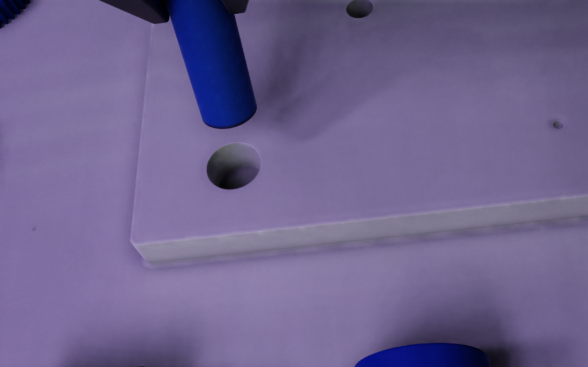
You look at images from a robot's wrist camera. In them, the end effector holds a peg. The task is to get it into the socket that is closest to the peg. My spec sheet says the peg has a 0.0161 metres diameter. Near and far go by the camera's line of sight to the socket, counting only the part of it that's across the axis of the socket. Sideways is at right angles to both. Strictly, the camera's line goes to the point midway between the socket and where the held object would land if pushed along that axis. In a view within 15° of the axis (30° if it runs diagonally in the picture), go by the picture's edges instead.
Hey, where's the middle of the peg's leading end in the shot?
(229, 112)

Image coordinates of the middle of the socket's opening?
(233, 165)

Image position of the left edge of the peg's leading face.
(202, 121)

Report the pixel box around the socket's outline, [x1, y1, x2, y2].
[207, 142, 260, 189]

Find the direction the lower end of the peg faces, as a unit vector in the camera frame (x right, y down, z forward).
[0.16, 0.74, 0.66]

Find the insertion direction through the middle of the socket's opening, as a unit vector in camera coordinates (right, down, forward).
[0.16, 0.52, 0.84]

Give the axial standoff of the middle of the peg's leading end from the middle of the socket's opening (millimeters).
18.6

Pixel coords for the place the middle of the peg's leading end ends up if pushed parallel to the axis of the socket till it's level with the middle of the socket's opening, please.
(244, 148)

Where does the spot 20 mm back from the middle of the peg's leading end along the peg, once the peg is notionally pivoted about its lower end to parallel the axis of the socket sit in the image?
(211, 67)

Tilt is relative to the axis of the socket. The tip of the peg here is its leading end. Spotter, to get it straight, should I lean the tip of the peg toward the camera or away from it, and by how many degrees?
Away from the camera, 15°

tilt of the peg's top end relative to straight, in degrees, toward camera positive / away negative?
-15°

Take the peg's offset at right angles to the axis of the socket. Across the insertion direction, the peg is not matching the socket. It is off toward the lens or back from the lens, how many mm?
Back from the lens, 4.3 mm.

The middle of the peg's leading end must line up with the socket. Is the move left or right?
left

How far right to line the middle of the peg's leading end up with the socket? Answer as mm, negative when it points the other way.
-4.9

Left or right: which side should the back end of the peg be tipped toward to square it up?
Left
